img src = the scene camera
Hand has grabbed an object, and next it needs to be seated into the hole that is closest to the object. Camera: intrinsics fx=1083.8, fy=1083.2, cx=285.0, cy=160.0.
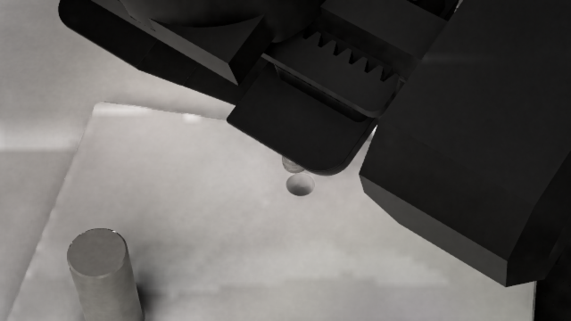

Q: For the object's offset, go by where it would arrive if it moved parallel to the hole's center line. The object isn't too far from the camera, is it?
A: No, it isn't.
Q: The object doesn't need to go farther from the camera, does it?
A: Yes, it does.
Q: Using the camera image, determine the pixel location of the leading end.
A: [295, 162]
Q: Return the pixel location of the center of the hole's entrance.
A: [300, 184]
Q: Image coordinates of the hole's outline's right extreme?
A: [314, 184]
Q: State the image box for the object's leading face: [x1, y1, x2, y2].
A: [282, 152, 308, 173]
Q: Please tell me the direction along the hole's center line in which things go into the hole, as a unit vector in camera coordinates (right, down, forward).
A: [0.01, 0.62, 0.79]
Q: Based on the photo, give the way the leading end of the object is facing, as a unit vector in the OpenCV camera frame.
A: [0.01, 0.62, 0.78]
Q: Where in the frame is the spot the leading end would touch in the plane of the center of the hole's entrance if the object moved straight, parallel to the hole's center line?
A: [295, 187]
